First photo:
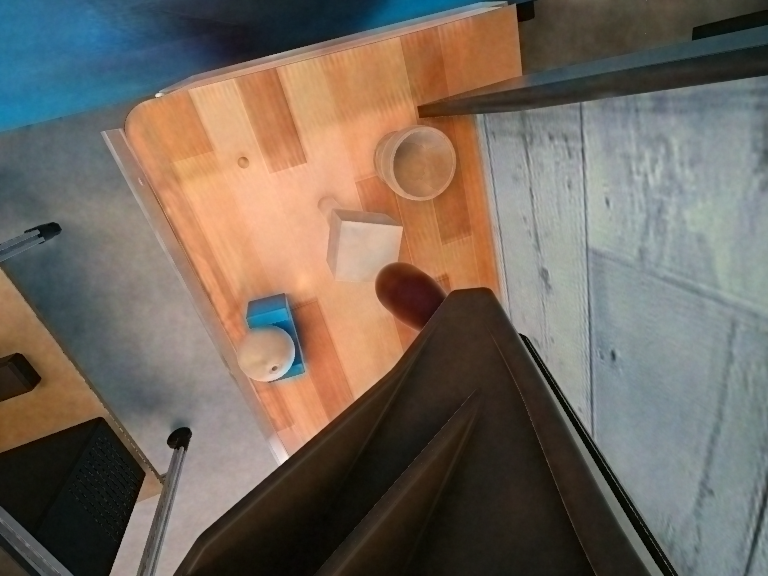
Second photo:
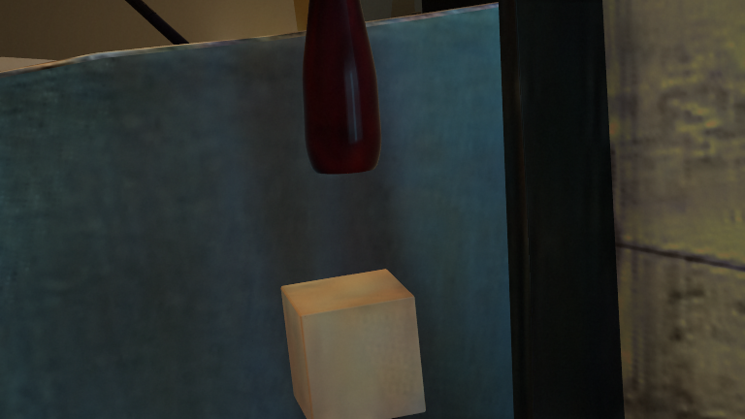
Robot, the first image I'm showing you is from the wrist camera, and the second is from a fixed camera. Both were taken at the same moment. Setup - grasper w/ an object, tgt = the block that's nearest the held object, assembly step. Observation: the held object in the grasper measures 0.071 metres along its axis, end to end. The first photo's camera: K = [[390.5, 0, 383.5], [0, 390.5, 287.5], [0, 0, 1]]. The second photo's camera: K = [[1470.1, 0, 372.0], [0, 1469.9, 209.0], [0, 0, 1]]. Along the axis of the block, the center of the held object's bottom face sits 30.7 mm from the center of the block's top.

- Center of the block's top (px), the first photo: (369, 253)
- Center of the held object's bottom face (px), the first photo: (393, 281)
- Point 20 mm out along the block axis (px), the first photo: (380, 267)
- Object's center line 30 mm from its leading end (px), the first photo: (427, 308)
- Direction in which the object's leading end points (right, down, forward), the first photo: [-0.33, -0.30, 0.90]
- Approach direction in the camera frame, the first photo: [-0.26, -0.36, 0.90]
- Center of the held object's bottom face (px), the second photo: (345, 169)
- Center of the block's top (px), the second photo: (345, 290)
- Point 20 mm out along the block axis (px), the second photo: (337, 212)
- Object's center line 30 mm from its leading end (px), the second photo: (337, 45)
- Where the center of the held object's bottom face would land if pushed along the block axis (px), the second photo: (358, 290)
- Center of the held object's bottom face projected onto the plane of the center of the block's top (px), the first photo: (374, 258)
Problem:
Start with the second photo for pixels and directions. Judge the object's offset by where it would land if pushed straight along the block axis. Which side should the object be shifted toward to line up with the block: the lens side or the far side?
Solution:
the far side
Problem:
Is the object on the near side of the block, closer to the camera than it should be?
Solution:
Yes
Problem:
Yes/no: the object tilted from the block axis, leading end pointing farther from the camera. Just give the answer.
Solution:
No
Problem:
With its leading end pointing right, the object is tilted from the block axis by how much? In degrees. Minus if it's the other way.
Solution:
-2
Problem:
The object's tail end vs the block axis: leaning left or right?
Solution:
Right
